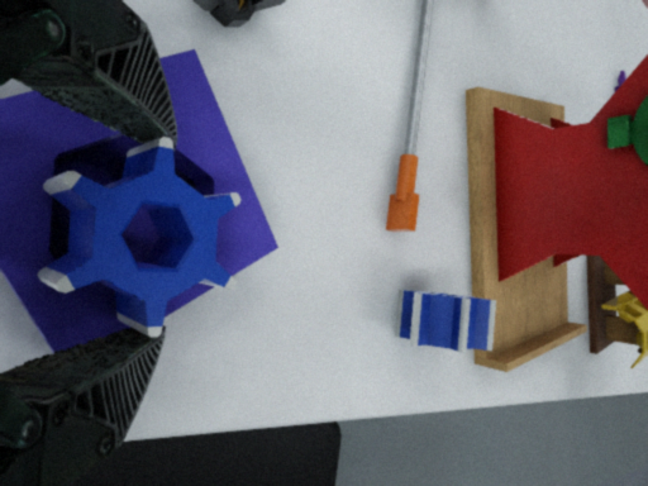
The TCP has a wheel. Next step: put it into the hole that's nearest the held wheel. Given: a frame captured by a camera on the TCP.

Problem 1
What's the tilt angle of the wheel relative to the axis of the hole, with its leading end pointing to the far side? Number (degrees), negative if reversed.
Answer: -1
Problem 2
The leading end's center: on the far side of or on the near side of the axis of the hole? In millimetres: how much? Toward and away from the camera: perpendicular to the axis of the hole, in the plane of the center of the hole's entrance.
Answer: 6.3 mm to the near side
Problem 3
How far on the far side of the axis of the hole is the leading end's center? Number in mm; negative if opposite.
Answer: -6.3
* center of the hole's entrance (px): [140, 212]
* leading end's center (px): [128, 235]
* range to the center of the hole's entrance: 21.0 cm
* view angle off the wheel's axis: 17 degrees
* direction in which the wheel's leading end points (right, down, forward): [-0.65, -0.03, 0.76]
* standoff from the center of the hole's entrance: 2.3 mm
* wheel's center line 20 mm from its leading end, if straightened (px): [143, 235]
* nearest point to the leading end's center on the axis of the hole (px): [142, 212]
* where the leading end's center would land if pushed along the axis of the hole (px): [126, 235]
